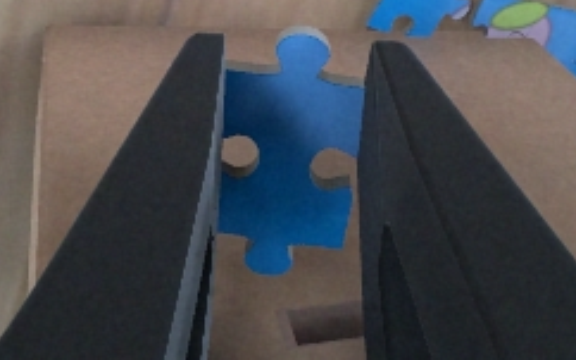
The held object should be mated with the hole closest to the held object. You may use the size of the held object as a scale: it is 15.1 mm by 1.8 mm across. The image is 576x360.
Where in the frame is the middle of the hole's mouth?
(363, 318)

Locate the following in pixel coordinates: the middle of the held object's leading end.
(266, 268)

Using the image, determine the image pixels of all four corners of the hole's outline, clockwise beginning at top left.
(285, 310), (422, 294), (439, 326), (297, 345)

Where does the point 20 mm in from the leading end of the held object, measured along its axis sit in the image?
(291, 117)

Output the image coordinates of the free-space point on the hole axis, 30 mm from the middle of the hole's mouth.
(433, 97)

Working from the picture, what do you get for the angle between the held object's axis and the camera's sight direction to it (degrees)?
42

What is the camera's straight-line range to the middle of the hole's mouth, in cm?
9.2 cm

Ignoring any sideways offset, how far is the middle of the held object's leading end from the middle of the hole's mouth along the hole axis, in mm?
5 mm

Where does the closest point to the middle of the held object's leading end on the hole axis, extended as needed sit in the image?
(373, 286)

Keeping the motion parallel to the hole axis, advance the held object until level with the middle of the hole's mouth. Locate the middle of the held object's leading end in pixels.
(258, 301)

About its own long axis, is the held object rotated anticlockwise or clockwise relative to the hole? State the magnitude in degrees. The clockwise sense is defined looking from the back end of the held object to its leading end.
18° clockwise

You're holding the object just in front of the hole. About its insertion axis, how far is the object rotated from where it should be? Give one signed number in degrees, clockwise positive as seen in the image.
+18°

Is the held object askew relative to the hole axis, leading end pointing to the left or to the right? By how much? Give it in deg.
3° right

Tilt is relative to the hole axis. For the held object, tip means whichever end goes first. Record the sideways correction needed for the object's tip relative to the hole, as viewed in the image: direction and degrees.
Left, 3°

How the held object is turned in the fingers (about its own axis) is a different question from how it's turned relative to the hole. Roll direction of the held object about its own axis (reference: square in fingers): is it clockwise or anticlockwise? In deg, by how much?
2° clockwise

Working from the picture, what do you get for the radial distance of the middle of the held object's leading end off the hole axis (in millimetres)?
12
